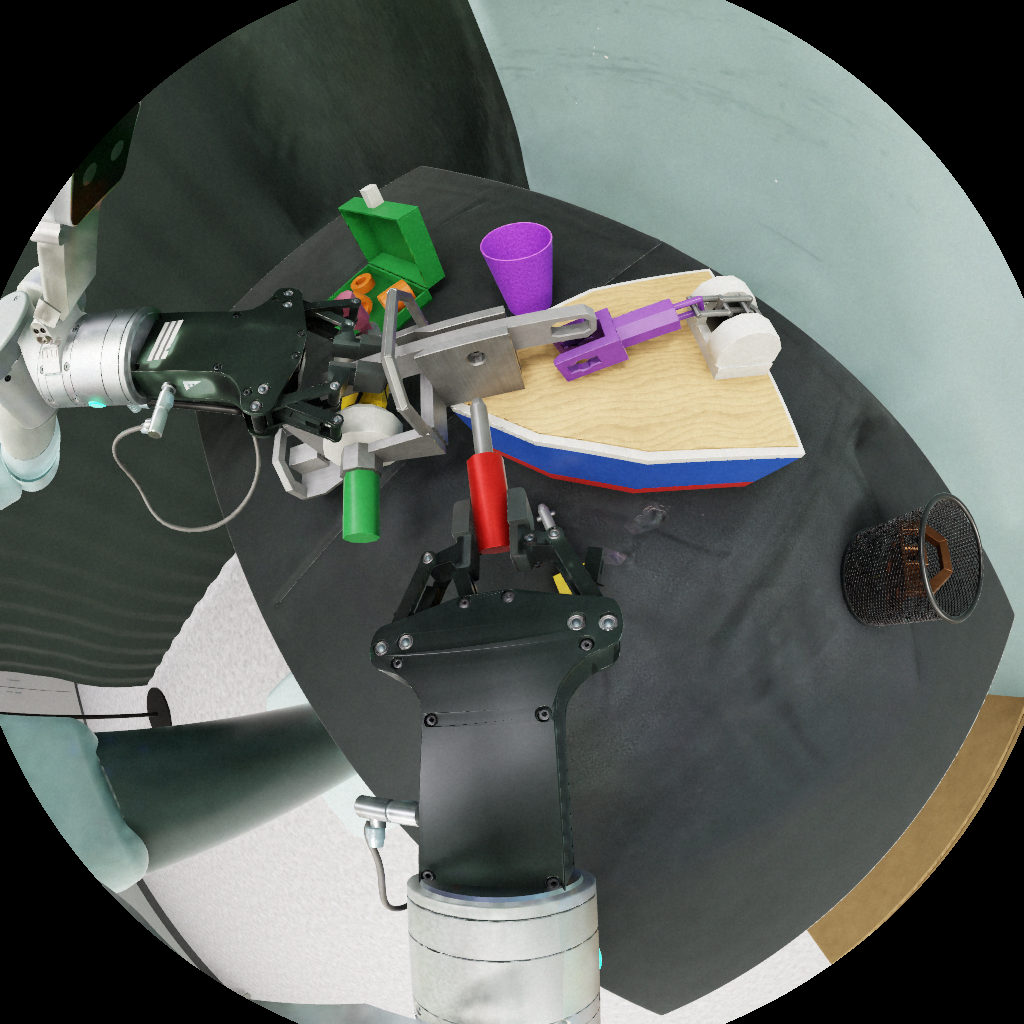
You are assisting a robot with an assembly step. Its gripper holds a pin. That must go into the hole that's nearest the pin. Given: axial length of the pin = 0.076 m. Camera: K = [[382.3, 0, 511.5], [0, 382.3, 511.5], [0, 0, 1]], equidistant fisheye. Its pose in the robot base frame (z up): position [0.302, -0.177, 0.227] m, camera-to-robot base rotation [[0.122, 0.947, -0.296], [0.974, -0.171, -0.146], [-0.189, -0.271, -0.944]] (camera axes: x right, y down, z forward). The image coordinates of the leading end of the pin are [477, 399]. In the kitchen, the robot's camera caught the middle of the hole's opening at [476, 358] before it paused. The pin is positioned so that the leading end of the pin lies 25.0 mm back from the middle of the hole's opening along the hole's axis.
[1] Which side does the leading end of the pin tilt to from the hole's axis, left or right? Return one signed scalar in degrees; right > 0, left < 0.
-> -1
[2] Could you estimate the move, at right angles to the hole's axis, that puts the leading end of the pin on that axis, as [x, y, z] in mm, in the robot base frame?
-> [0.0, 2.1, 1.9]
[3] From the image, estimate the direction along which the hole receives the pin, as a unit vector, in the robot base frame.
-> [-1.00, 0.00, 0.01]
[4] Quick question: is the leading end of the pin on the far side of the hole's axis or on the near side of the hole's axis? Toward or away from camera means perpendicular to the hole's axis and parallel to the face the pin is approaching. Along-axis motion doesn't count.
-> Far side
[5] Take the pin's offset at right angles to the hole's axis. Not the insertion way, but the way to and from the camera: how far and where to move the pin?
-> 2.3 mm closer to the camera
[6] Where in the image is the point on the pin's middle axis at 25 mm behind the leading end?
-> [483, 443]
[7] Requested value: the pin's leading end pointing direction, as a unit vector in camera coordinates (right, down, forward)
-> [-0.14, -0.95, 0.27]
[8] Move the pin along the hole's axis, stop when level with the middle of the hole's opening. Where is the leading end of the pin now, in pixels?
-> [473, 361]
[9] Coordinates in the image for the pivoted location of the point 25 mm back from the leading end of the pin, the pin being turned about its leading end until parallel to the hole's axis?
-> [481, 443]
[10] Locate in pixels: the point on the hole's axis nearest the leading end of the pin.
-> [480, 396]
